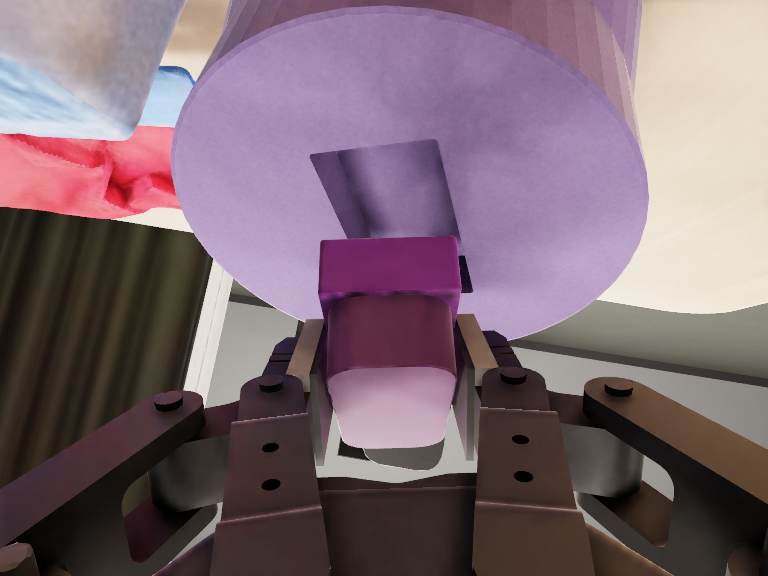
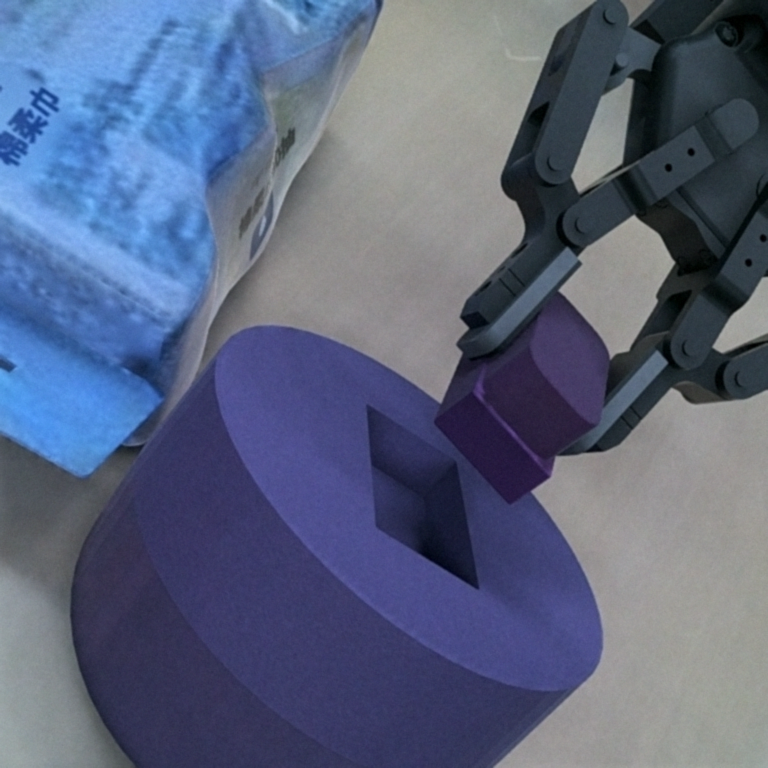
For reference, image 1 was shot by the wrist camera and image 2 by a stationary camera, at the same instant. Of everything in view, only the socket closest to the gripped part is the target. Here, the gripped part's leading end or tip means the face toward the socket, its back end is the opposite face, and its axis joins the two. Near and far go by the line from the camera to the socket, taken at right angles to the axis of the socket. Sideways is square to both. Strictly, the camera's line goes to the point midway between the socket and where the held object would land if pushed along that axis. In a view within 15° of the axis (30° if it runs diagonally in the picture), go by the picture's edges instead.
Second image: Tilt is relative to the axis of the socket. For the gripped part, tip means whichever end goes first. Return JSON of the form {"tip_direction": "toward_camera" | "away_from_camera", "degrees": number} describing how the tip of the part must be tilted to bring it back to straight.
{"tip_direction": "toward_camera", "degrees": 4}

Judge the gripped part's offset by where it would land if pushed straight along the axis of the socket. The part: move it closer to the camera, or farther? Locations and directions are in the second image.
Closer

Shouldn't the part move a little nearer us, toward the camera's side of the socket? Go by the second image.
Yes

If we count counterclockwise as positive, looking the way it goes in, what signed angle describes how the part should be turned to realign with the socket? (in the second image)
14°

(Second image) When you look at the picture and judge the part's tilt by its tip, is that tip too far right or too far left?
The tip is too far left.

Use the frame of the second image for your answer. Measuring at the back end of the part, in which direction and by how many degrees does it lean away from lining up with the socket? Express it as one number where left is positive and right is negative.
-10°
